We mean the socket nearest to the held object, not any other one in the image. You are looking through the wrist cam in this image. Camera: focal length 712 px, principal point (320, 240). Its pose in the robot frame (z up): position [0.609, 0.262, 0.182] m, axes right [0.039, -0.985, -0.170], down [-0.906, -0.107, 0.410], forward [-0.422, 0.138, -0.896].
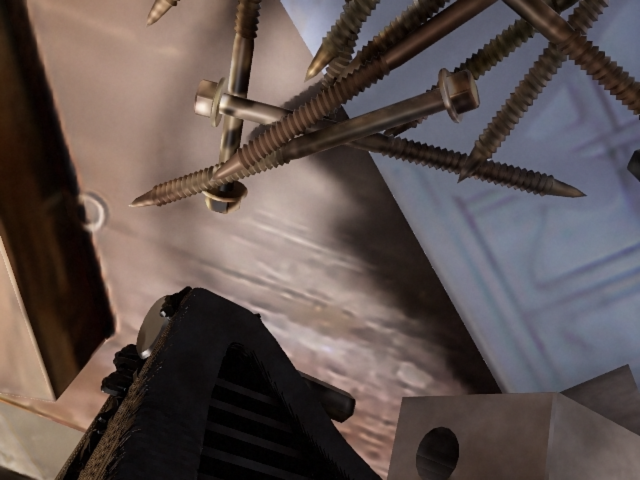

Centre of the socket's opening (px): (436, 455)
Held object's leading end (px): (348, 409)
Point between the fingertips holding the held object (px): (200, 323)
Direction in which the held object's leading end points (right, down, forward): [0.77, 0.43, 0.46]
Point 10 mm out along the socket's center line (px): (407, 443)
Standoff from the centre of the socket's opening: 30 mm
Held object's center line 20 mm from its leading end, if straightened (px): (273, 377)
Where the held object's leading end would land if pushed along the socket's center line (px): (444, 449)

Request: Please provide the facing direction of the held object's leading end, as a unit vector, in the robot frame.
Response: [-0.56, -0.75, -0.37]

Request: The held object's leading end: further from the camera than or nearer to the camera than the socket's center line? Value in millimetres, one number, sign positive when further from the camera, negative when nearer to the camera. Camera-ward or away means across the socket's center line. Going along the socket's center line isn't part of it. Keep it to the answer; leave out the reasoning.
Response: -2

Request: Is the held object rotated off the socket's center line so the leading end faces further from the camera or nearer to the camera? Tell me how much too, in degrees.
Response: Nearer, 2°

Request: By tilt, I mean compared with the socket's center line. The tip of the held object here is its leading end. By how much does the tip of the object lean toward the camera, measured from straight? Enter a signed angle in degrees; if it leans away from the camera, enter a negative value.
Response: 2°

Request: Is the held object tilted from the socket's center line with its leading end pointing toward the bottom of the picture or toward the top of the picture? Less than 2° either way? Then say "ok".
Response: ok
